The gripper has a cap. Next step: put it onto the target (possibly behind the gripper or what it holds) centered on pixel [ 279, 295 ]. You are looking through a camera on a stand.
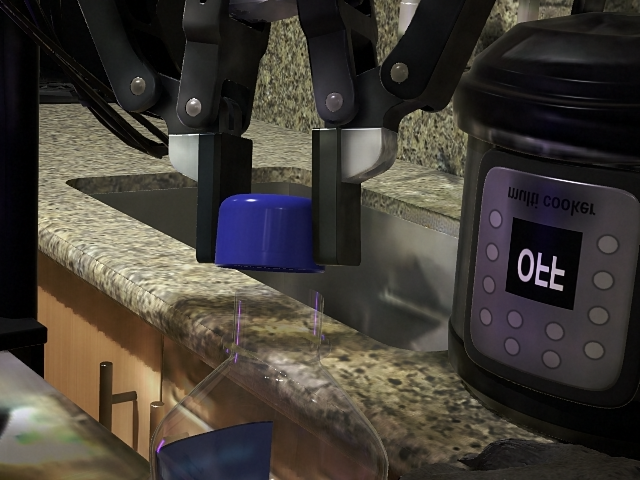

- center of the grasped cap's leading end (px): [269, 269]
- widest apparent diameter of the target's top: 89 px
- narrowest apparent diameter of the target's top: 26 px
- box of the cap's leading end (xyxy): [214, 265, 324, 273]
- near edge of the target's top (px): [278, 309]
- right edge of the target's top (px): [324, 298]
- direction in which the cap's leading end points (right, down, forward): [-0.05, 1.00, -0.07]
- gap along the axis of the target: 7.6 mm
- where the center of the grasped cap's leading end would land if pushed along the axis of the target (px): [268, 295]
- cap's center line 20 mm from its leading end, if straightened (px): [273, 200]
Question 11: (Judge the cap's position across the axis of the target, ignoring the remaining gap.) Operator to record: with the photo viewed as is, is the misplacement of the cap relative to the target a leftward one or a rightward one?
Leftward
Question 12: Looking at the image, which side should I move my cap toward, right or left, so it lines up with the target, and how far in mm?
Right, 3.1 mm
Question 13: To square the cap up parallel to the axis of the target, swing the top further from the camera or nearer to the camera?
nearer
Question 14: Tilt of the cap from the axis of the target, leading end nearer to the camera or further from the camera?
nearer
